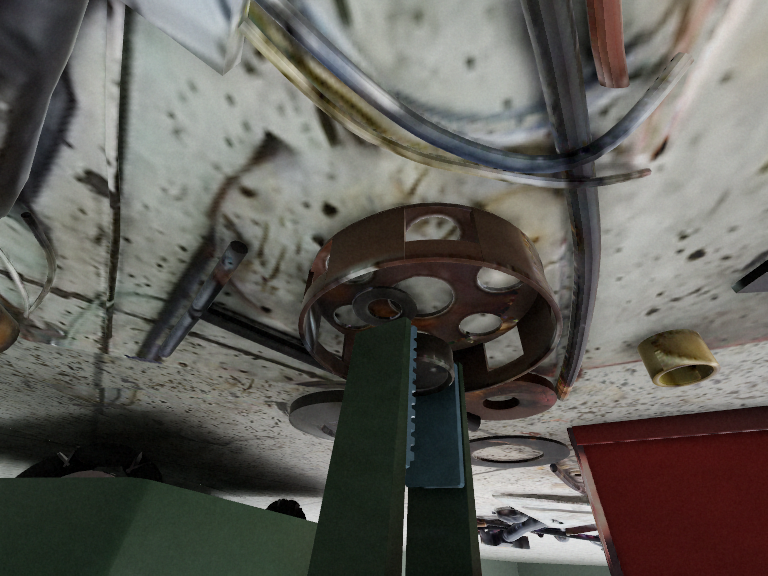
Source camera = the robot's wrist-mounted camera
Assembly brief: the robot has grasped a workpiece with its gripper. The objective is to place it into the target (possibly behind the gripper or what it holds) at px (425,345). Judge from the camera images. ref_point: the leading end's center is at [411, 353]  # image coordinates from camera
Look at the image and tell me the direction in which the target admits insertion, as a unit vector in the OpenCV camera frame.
[0.06, -0.76, 0.65]
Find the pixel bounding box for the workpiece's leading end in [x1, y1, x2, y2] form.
[371, 332, 452, 371]
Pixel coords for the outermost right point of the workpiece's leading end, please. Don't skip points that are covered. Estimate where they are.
[452, 353]
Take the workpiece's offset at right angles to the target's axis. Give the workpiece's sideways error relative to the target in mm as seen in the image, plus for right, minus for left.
-5.5 mm
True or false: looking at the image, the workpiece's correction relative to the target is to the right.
True
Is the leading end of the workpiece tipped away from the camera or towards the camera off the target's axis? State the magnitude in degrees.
0°
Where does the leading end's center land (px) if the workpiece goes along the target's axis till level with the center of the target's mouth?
[411, 351]
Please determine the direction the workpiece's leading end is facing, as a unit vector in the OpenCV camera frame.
[0.05, -0.76, 0.65]
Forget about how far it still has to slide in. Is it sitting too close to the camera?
No
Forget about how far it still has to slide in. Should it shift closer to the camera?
Yes
